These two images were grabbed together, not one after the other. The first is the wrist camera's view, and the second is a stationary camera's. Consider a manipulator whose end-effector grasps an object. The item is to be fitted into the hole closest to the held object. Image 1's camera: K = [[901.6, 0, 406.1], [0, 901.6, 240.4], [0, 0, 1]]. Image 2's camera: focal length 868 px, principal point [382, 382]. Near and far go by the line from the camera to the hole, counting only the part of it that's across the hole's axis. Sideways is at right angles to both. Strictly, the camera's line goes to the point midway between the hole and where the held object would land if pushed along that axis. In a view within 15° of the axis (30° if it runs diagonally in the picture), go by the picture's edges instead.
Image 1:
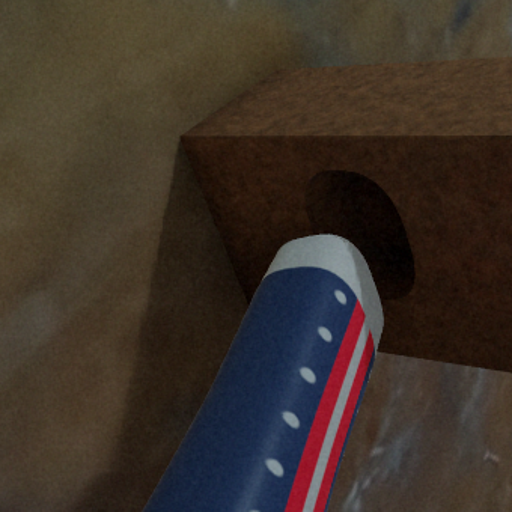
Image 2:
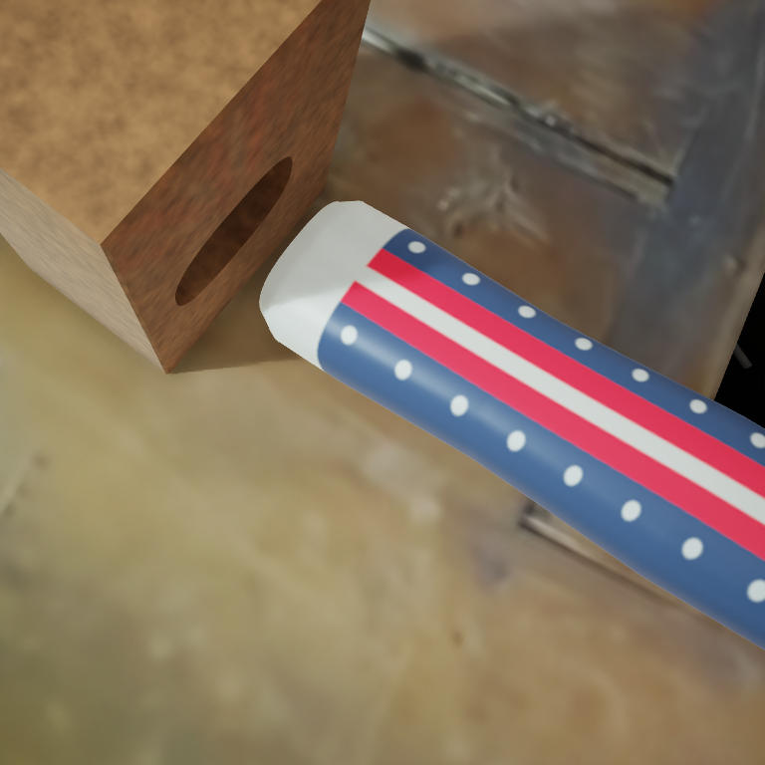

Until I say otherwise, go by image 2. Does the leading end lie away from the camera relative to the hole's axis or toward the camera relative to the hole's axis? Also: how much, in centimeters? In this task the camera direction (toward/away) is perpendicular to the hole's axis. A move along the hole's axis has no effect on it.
Away, 0.07 cm
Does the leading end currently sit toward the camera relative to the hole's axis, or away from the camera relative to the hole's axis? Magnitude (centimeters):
Away, 0.07 cm
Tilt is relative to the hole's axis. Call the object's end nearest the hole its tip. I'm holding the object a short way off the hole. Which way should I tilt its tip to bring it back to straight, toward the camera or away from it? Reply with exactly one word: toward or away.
toward
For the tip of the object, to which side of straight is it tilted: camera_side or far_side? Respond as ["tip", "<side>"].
["tip", "far_side"]
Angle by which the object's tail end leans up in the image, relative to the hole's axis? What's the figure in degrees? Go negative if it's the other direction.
+6
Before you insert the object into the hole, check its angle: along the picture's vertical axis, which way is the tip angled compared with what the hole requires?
Down
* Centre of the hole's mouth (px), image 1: [359, 237]
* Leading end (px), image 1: [335, 282]
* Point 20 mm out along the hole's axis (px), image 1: [310, 286]
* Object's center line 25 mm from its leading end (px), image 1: [305, 353]
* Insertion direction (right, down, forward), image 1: [0.49, -0.54, 0.69]
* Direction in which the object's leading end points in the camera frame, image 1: [0.17, -0.53, 0.83]
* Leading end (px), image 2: [300, 259]
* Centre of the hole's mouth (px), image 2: [235, 232]
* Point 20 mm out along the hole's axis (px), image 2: [317, 297]
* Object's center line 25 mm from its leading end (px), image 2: [404, 323]
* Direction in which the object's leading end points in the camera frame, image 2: [-0.80, -0.52, 0.31]
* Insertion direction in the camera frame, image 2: [-0.79, -0.62, -0.03]
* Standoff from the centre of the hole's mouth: 1.28 cm
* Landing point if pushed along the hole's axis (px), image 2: [247, 218]
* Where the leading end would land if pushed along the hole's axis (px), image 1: [364, 250]
